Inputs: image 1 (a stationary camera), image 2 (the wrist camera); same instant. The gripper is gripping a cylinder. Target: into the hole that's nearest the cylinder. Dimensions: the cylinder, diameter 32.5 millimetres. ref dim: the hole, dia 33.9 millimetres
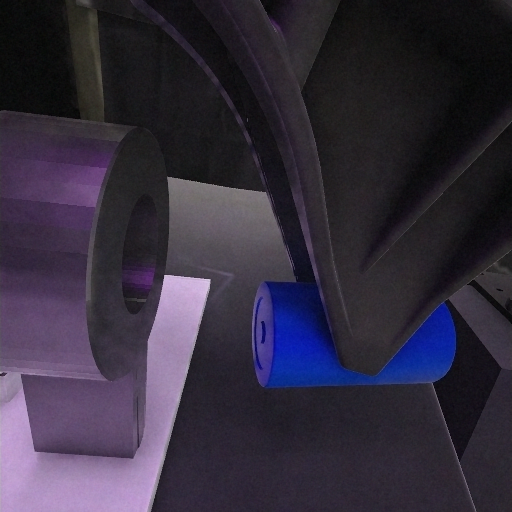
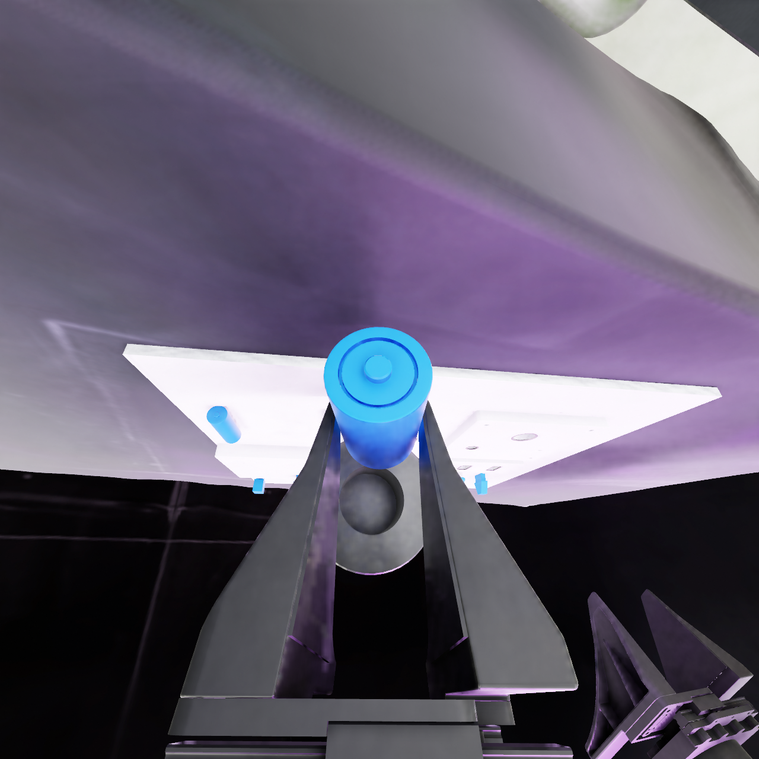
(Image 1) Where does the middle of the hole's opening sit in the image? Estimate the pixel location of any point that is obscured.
[142, 254]
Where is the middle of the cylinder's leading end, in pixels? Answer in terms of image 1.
[259, 332]
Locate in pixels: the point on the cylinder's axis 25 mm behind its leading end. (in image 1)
[333, 333]
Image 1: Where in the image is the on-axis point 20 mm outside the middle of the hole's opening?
[212, 261]
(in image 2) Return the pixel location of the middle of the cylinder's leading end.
[379, 433]
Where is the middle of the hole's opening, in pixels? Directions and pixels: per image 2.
[372, 498]
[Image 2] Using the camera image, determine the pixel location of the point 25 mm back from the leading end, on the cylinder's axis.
[379, 412]
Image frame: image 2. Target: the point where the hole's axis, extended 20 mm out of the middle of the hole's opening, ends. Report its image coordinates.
[377, 492]
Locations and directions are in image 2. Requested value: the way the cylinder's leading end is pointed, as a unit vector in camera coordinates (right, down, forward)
[0.01, 0.47, 0.88]
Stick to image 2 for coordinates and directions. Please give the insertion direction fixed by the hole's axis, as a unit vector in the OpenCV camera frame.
[-0.14, 0.46, 0.87]
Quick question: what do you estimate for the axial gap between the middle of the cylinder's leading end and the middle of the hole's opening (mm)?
36.5
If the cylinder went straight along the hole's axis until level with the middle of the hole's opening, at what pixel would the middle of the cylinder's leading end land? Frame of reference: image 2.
[370, 454]
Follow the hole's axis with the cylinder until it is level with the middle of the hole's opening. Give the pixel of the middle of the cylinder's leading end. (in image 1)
[143, 322]
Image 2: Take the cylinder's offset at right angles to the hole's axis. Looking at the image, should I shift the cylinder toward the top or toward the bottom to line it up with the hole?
Shift it toward the bottom of the image.
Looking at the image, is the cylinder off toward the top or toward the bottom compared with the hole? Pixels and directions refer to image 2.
It's off toward the top of the image.
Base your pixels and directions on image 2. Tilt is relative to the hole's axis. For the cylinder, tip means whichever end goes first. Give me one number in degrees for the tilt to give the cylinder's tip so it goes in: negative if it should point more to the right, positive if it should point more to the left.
+9°
